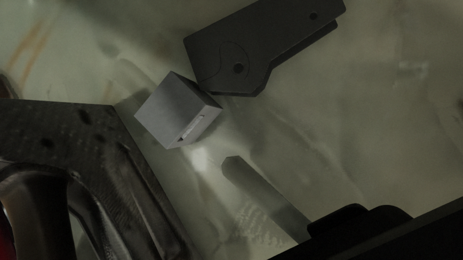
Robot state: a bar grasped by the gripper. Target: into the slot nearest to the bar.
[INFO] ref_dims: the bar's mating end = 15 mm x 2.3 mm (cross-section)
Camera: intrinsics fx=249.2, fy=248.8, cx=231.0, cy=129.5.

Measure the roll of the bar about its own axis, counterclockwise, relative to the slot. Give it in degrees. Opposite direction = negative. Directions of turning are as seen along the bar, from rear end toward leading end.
4
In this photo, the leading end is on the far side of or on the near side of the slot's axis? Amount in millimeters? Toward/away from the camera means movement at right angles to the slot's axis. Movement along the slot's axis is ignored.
Can't tell exactly from this view: probably between 9.0 mm to the near side and 1.0 mm to the far side. A closer look or another angle would help.
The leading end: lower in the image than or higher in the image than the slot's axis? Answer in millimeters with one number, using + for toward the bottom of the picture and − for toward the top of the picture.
-0.7
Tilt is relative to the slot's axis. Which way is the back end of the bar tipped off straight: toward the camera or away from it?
The back end is tipped away from the camera.
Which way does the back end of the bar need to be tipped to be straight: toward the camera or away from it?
The back end needs to be tipped toward the camera.
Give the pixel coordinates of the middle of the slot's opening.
[191, 128]
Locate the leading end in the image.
[224, 159]
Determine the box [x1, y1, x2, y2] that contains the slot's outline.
[177, 115, 204, 141]
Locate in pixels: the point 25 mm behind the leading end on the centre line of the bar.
[255, 188]
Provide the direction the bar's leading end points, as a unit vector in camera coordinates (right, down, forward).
[-0.73, -0.68, 0.00]
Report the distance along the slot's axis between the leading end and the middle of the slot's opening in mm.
28.1 mm
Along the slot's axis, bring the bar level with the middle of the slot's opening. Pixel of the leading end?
[190, 126]
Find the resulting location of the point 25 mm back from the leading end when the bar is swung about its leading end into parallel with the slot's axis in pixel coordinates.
[255, 190]
